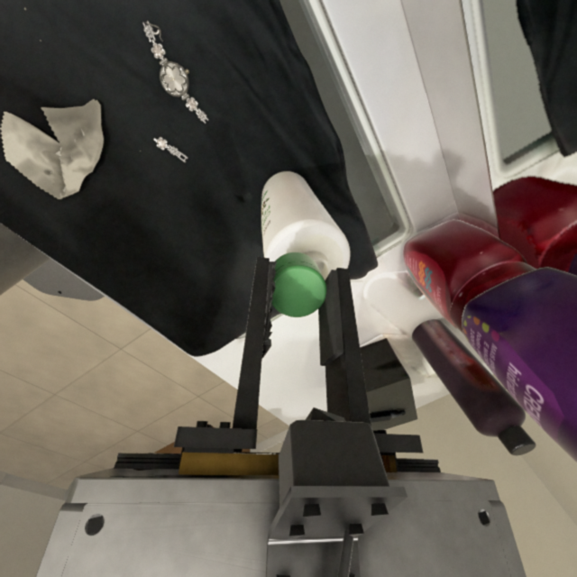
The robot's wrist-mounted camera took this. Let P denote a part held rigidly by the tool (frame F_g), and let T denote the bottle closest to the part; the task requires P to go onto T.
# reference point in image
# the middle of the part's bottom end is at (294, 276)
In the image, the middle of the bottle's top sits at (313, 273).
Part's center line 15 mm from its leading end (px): (296, 285)
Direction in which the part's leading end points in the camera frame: [-0.07, -0.42, 0.90]
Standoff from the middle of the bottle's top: 16.8 mm
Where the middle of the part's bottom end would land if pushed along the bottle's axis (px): (290, 263)
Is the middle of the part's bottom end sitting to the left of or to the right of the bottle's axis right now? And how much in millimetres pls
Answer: 12.6 mm left
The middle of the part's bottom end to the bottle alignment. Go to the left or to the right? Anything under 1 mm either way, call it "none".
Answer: Right
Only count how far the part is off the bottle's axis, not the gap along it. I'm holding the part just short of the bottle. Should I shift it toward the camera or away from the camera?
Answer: I should shift it away from the camera.
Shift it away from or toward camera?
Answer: Away
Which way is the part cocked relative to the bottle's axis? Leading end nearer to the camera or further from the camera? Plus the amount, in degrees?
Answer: 9 degrees further
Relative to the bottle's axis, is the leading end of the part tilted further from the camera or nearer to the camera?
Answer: Further
